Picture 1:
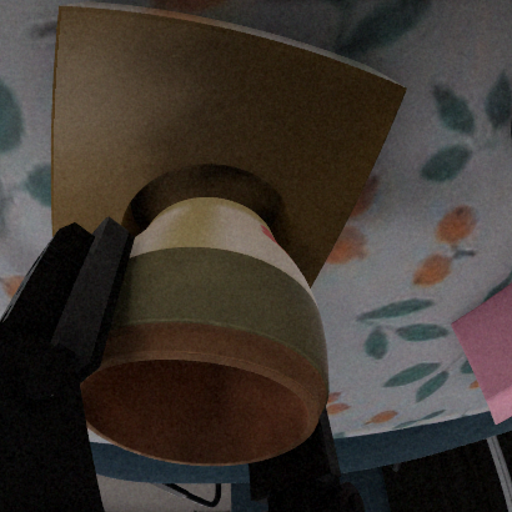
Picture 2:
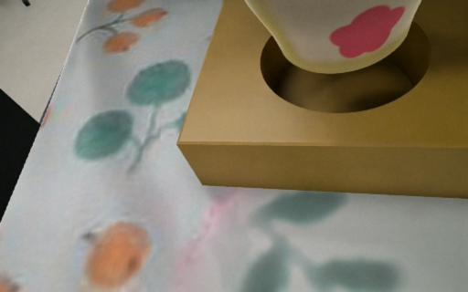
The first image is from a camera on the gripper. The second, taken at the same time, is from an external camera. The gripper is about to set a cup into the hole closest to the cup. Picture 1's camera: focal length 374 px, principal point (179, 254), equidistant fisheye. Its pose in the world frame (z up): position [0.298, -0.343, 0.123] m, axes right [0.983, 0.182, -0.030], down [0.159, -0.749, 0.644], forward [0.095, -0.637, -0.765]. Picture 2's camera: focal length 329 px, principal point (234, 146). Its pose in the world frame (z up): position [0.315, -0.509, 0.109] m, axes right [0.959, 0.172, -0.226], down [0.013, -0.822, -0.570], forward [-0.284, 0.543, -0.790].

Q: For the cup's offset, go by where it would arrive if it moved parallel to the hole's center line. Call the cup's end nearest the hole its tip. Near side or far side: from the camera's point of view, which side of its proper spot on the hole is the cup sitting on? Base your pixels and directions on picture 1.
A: Near side

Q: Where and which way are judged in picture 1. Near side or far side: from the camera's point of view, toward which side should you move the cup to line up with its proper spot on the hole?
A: Far side

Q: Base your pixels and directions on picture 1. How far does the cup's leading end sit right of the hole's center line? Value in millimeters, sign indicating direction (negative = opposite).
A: +0.5

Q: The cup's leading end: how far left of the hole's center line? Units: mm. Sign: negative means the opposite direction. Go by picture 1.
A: -0.5

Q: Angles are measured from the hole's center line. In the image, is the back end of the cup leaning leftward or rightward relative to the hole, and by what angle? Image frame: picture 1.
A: Leftward, 5°

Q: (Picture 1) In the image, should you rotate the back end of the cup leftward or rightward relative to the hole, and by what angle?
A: Rightward, 5°

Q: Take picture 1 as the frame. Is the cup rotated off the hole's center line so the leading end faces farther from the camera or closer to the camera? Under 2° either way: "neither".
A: neither

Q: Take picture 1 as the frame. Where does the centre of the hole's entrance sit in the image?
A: (207, 242)

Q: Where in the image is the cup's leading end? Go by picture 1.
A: (209, 253)

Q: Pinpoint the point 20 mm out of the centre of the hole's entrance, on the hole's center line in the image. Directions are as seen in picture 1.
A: (209, 287)

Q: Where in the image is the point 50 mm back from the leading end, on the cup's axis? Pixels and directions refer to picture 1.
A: (193, 401)

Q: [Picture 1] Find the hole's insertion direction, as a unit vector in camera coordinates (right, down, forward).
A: [0.03, -0.64, 0.76]

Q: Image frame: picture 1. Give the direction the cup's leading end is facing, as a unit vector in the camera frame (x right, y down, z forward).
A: [0.12, -0.62, 0.77]

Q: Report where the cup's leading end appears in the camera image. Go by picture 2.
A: (340, 31)

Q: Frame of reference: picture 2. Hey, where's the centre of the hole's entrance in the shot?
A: (339, 51)

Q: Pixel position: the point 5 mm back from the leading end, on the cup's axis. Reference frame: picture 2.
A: (339, 18)

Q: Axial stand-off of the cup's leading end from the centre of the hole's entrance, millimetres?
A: 7.0 mm

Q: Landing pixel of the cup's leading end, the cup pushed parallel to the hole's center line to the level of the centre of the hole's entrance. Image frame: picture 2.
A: (340, 48)

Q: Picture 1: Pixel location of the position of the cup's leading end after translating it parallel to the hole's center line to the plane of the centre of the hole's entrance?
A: (208, 239)
